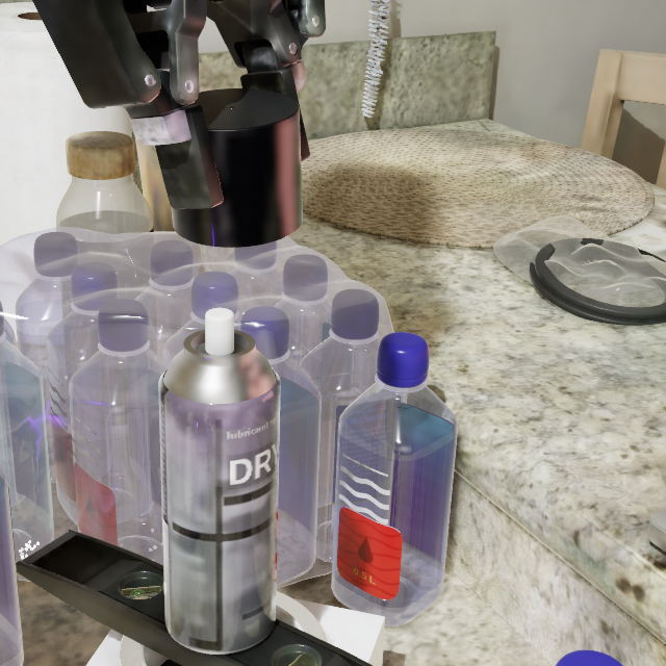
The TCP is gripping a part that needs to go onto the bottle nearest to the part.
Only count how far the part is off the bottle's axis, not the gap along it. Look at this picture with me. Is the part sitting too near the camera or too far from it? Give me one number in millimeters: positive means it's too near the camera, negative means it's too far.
+2.5 mm

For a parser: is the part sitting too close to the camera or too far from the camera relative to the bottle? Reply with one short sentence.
It is too close to the camera.

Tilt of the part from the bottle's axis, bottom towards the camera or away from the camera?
away

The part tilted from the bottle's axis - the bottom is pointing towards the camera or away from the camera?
away

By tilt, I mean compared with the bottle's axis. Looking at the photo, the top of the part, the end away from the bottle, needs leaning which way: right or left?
right

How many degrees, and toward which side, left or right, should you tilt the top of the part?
3 degrees, right
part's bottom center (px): [238, 220]
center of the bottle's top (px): [219, 312]
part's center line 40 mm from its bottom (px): [232, 123]
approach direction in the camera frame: [-0.04, 0.91, 0.42]
